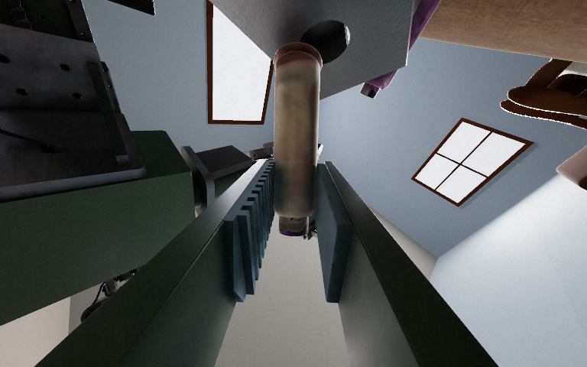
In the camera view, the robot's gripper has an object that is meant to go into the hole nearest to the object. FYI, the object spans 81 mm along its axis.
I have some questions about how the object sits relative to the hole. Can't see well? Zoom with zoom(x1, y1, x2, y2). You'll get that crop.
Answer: zoom(140, 0, 440, 300)
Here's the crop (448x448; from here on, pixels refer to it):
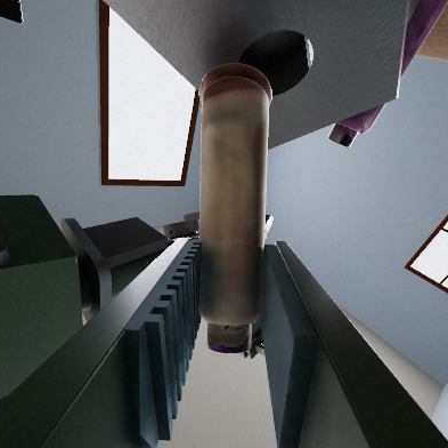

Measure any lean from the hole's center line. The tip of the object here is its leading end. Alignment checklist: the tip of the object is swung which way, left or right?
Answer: right

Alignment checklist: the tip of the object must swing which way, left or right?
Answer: left

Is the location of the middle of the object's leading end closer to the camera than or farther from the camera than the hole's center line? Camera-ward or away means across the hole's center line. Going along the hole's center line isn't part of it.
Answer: closer

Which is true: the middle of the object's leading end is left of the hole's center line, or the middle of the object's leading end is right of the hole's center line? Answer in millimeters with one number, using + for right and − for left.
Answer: -13.0

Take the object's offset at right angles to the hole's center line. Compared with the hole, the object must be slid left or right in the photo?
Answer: Right
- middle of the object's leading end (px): (235, 93)
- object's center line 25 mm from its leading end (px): (233, 170)
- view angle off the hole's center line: 51.6°
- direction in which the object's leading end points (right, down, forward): [0.03, -1.00, 0.02]
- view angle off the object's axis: 53.4°
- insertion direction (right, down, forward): [-0.13, -0.99, 0.03]
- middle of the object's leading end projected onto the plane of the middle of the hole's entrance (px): (232, 69)
